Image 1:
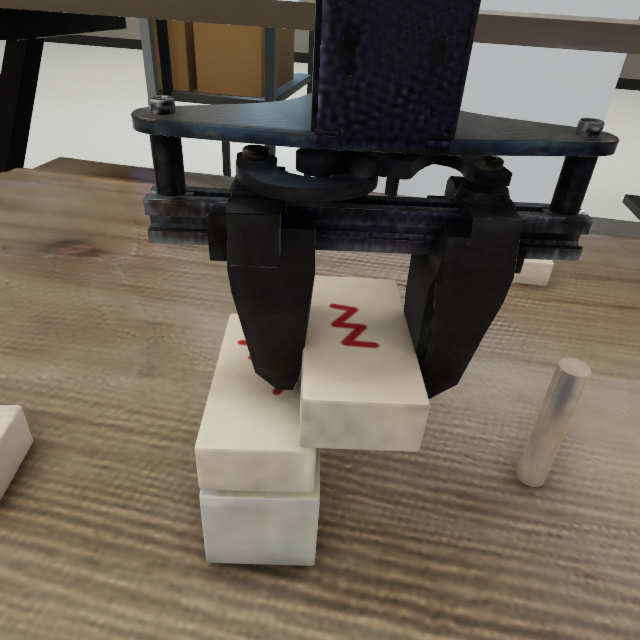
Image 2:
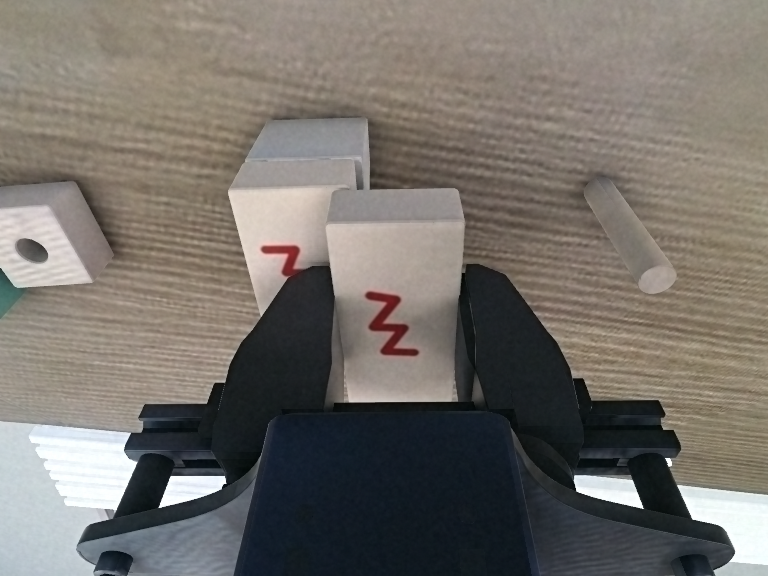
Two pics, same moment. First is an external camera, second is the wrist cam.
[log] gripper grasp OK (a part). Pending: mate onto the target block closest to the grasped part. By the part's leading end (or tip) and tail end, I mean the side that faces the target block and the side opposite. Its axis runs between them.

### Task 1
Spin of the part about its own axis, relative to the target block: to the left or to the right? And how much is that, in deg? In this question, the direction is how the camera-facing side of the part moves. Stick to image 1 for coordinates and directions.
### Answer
0°

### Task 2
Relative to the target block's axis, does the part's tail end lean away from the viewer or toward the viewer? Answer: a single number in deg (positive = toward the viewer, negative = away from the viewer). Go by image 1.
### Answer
-1

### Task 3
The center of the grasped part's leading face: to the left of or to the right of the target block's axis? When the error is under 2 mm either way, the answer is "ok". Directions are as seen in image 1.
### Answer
right

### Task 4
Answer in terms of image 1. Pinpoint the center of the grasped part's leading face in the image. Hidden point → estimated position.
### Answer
(351, 372)

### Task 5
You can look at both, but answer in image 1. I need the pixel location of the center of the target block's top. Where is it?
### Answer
(265, 370)

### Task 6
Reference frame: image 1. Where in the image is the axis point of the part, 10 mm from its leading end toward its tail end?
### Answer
(355, 343)

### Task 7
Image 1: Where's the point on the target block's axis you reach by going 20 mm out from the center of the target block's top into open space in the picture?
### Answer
(265, 310)

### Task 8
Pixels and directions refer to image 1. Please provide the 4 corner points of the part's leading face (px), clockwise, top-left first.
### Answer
(303, 314), (390, 318), (420, 453), (297, 449)

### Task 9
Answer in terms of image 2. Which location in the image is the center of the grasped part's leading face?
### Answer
(397, 290)

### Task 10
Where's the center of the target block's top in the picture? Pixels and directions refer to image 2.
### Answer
(306, 289)

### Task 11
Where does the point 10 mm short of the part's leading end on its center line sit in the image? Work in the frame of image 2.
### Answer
(397, 315)

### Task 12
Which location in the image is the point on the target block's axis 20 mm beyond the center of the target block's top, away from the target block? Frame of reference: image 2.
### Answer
(294, 342)

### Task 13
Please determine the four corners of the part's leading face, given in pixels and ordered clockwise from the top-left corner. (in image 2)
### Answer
(331, 189), (458, 185), (447, 366), (351, 367)

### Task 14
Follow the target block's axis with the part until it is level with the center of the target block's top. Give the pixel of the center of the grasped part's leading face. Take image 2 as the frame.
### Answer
(397, 288)

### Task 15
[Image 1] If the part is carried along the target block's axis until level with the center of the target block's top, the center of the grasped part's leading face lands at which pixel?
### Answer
(351, 374)

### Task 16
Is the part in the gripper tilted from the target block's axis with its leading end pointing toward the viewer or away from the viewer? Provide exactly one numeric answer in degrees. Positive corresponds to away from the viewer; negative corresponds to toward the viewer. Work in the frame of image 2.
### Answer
+1

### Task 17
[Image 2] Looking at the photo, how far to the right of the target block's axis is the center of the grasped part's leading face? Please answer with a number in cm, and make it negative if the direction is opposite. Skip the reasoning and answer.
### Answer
+2.41

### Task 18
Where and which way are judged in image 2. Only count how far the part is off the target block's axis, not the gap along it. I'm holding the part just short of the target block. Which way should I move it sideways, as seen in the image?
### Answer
Left.
